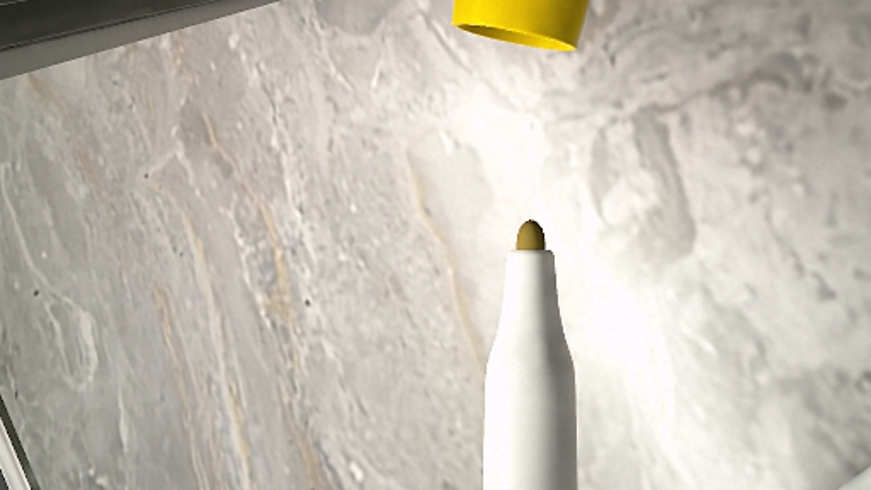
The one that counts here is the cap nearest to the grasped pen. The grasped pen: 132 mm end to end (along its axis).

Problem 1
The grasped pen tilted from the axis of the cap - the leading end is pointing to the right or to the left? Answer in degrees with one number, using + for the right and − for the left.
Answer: -11
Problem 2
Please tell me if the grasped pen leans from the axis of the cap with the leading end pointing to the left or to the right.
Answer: left
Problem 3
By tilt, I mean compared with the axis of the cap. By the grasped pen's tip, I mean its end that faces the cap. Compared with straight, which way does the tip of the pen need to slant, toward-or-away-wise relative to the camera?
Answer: Toward the camera
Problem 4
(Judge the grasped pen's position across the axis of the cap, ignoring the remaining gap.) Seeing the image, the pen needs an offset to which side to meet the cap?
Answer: The left
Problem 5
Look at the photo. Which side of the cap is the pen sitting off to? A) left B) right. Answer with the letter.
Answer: B
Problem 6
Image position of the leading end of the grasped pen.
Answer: [530, 219]
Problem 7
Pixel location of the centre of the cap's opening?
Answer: [514, 37]
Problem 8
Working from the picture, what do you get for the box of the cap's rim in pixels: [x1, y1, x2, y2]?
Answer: [458, 24, 569, 49]
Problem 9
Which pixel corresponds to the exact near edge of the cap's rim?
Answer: [513, 31]
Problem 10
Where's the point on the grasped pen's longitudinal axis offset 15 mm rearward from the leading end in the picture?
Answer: [530, 390]
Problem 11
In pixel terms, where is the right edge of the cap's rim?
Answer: [569, 48]
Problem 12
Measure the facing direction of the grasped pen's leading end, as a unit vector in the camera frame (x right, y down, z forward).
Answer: [0.00, -1.00, -0.06]
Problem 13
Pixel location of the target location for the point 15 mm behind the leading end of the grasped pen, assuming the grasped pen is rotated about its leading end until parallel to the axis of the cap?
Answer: [498, 384]
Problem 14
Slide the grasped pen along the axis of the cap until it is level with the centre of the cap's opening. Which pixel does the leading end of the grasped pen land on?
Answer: [565, 47]
